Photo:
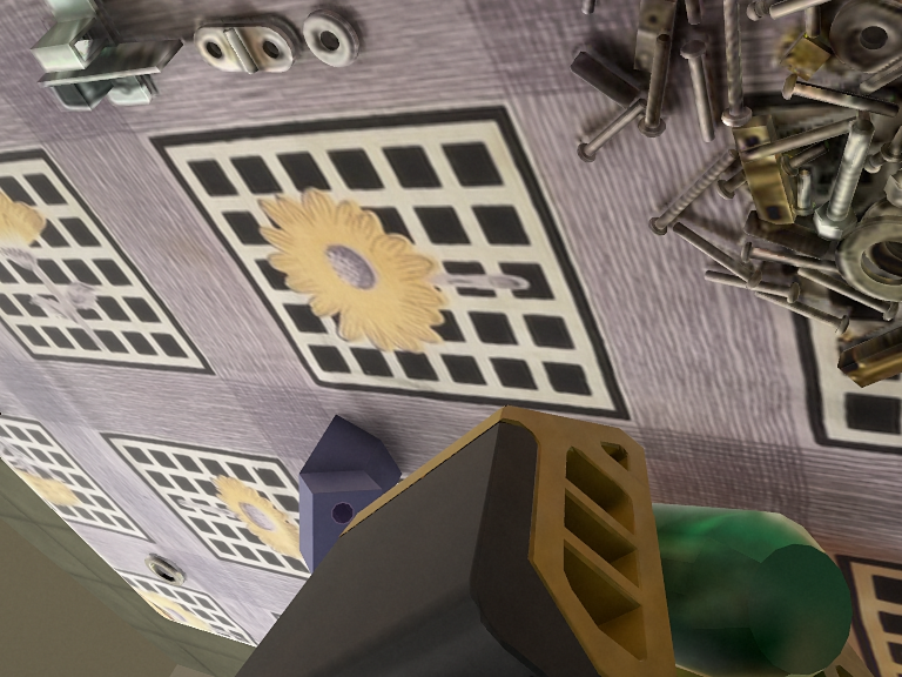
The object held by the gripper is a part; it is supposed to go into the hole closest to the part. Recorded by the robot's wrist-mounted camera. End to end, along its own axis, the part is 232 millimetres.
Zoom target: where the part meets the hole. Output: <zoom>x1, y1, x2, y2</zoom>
<zoom>270, 430, 390, 550</zoom>
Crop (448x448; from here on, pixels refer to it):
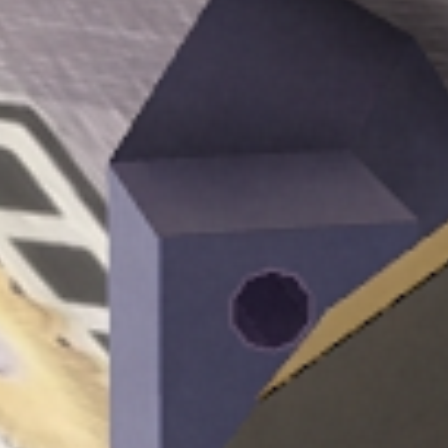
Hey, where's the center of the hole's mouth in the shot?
[271, 310]
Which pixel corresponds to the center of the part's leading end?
[333, 321]
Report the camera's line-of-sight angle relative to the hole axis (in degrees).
18 degrees
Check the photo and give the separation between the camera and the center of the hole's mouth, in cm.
35.9 cm
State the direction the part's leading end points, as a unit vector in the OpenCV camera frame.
[-0.33, 0.13, 0.94]
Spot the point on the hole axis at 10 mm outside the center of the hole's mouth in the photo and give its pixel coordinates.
[290, 336]
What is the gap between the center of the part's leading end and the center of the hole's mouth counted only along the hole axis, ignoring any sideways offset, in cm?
1.67 cm
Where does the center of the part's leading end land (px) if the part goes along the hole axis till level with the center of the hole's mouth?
[299, 278]
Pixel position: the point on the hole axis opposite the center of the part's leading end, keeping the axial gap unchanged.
[304, 355]
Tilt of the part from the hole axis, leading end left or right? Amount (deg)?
Can't tell exactly from this view: somewhere between 22 degrees left and 28 degrees right. A closer look or another angle would help.
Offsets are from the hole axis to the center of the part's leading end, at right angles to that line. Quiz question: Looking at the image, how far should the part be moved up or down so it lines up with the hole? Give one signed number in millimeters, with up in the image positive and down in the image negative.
-2.9 mm
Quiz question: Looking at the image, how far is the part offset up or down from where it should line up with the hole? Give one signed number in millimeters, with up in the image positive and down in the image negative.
+2.9 mm
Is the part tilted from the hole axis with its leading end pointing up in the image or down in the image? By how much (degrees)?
Unclear from this view: probably between 7 degrees up and 43 degrees down. A closer look or another angle would help.
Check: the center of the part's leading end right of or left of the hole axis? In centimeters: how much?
right, 0.27 cm
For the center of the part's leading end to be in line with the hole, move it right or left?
left
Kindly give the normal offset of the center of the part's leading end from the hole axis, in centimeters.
0.40 cm
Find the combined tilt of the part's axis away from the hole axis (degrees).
12 degrees
